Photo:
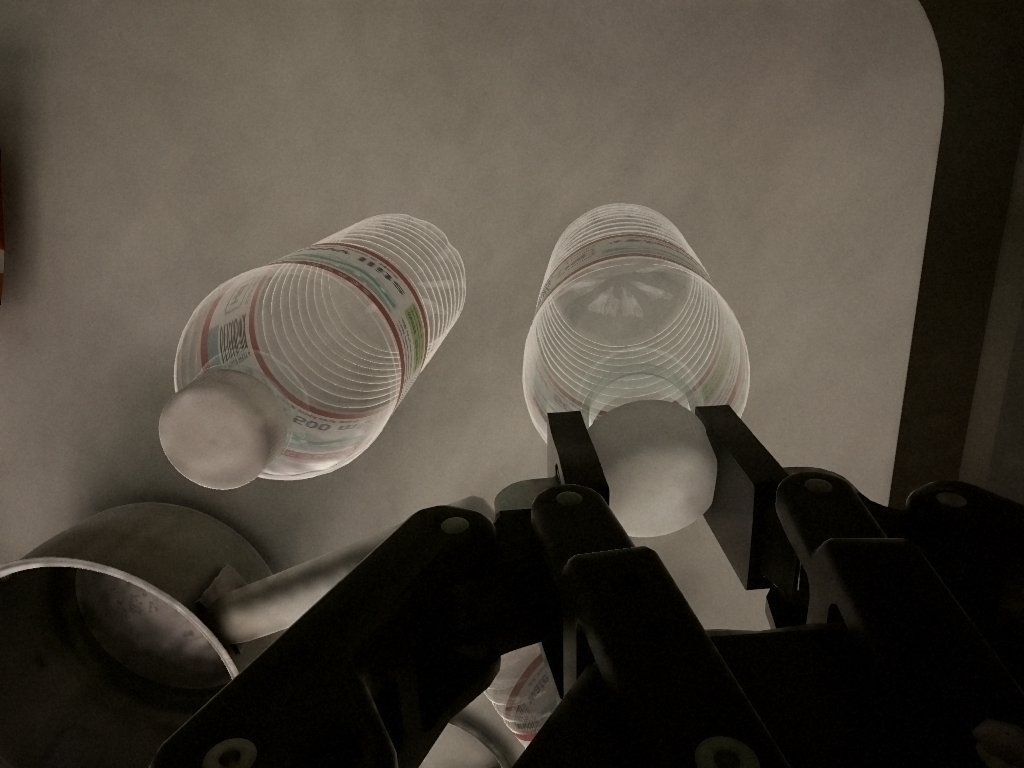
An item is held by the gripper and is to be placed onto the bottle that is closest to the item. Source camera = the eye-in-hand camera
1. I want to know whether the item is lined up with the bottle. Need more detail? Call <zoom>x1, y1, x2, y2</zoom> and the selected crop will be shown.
<zoom>480, 230, 790, 540</zoom>
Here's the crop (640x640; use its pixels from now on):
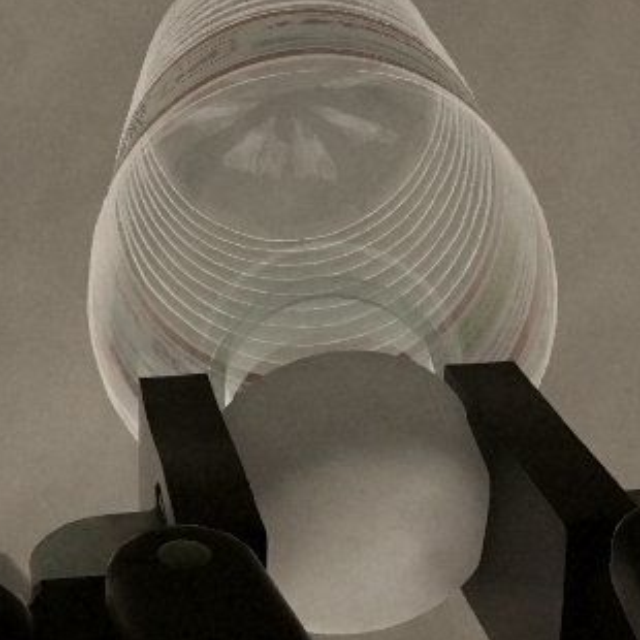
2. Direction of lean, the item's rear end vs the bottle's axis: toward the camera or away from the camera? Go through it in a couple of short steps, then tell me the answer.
Leading end at [336, 463]
10 mm back along its center line: [356, 528]
If it were straight, that would be at [342, 506]
The difference has a component of 25.4 px away from the camera
At about 9.52 px/mm, that's 25.4 / 9.52 = 2.7 mm
Its rear end leans asin(2.7 / 10) = 16° that way, so its leading end points toward the camera
Answer: away
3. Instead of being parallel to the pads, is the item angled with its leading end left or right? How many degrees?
0°
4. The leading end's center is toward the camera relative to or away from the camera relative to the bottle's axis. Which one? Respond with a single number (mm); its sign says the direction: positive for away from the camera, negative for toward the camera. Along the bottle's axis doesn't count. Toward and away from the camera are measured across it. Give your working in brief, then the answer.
Leading end at [336, 463], bottle at [330, 397]
Gap along the axis ≈ 22.6 mm
Pushed straight on, it lands at [324, 381]
Its miss has a component of 17.0 px toward the camera
Scale that way ≈ 8.16 px/mm
Offset = 17.0 / 8.16 = 2.1 mm
Answer: -2.1
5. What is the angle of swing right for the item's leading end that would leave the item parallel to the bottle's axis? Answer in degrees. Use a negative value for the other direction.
6
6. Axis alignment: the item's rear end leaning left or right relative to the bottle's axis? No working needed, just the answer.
right
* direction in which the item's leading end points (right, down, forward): [-0.06, -0.55, 0.83]
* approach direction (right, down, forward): [0.10, -0.33, 0.94]
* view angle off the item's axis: 40°
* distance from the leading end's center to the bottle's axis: 2.1 mm
